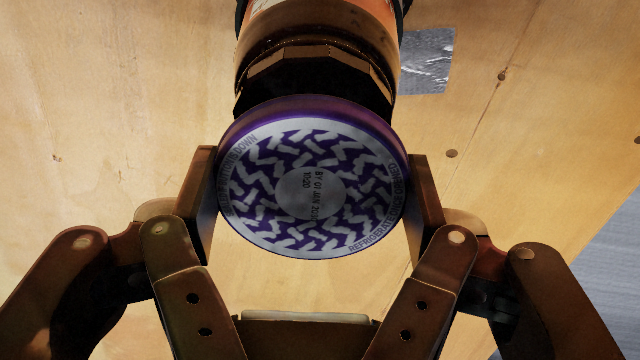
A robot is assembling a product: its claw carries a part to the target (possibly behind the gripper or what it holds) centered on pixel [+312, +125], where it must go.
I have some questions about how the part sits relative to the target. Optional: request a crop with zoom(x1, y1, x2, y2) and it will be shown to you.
zoom(220, 30, 490, 300)
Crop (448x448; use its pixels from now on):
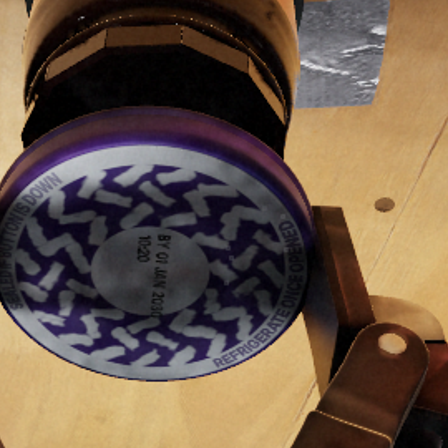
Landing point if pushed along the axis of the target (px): (157, 167)
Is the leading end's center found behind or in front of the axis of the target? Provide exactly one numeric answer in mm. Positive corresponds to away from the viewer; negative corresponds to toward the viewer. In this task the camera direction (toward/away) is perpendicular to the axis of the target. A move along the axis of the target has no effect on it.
2
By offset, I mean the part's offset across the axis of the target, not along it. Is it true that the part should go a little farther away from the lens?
No
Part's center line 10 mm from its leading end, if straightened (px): (149, 279)
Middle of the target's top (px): (153, 158)
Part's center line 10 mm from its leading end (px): (149, 277)
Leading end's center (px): (152, 244)
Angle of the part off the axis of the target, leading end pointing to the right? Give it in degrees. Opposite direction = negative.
0.0
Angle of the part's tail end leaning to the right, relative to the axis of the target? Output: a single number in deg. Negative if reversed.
0.0
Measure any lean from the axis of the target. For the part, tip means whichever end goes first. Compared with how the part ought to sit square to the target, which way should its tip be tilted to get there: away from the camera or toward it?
Toward it
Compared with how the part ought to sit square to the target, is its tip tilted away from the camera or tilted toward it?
Away from the camera
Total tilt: 4.3 degrees
